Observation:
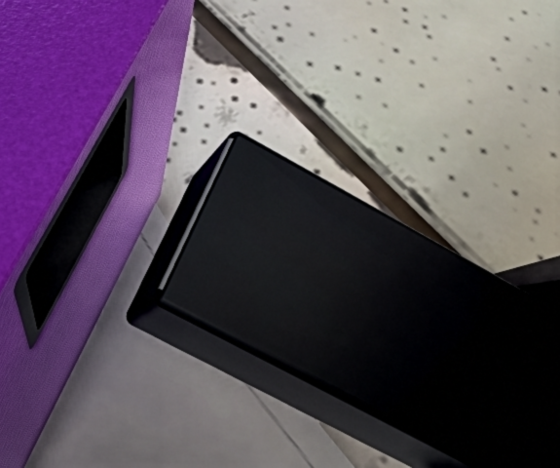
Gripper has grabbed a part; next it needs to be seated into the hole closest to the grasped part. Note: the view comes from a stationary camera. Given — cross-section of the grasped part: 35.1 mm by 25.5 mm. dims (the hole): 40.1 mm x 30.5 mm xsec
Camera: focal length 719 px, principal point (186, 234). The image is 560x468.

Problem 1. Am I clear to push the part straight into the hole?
No. Swing the part's tail end 5 degrees up in the image and 12 degrees closer to the camera, pivoting on its leading end. Turn it 6 degrees clockwise, as seen from its tail end. Shift the part 0.5 cm down in the image and 0.6 cm farther from the camera. Then push it straight in.
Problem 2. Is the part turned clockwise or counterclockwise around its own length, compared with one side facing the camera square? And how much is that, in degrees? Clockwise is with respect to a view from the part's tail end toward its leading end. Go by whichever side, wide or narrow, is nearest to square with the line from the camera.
20 degrees clockwise
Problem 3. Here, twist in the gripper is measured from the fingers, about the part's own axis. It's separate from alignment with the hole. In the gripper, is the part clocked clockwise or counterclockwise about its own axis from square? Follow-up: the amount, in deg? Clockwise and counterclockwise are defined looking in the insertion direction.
1 degree clockwise
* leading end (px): (175, 227)
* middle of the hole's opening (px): (81, 217)
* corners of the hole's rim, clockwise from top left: (127, 94), (121, 175), (38, 332), (25, 275)
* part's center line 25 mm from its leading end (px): (291, 289)
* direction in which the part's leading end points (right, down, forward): [-0.87, -0.47, -0.13]
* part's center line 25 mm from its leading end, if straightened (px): (301, 281)
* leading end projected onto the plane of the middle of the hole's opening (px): (85, 189)
